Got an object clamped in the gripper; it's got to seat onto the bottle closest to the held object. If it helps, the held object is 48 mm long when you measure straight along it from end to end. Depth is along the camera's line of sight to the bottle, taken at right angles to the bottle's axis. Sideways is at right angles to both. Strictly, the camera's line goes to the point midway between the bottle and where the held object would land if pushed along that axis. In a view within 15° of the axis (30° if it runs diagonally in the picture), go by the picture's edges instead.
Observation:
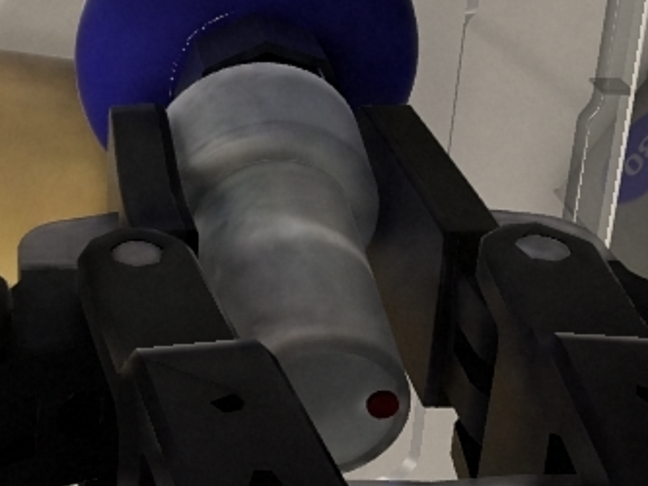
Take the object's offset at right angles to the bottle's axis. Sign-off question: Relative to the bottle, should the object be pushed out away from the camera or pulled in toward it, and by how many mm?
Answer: In toward the camera, 3 mm
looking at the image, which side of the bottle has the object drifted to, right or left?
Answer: left
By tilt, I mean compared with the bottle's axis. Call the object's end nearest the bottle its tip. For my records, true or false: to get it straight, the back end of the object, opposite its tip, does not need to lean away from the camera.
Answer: True
